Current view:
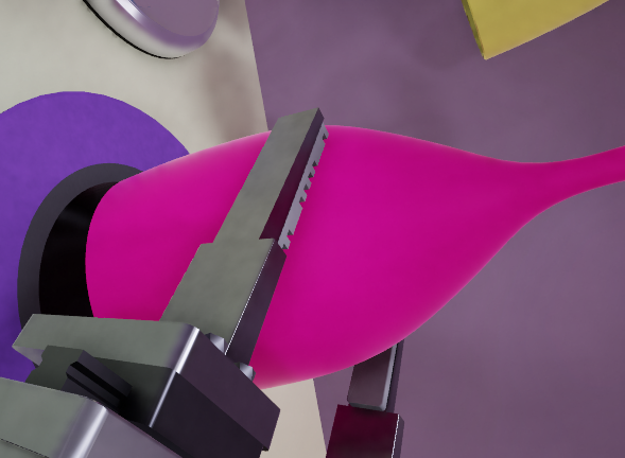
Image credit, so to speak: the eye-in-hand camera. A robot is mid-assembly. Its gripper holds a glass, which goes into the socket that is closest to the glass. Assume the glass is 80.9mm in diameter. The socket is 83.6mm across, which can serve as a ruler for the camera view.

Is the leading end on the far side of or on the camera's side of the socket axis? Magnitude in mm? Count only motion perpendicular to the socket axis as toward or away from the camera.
Far side, 1 mm
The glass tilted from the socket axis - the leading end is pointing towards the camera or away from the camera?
Towards
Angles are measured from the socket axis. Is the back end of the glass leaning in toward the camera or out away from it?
away
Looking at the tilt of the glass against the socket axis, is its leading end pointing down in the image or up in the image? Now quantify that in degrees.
Down, 5 degrees
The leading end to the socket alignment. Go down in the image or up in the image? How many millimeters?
0 mm
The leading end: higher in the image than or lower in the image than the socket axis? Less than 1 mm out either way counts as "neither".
neither
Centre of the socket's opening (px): [135, 290]
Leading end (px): [168, 284]
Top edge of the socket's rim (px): [122, 182]
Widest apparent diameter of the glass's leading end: 229 px
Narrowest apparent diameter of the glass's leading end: 136 px
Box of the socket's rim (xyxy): [38, 182, 202, 407]
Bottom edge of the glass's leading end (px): [192, 397]
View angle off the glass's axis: 54 degrees
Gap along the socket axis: 15 mm
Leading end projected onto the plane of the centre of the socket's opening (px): [137, 288]
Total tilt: 7 degrees
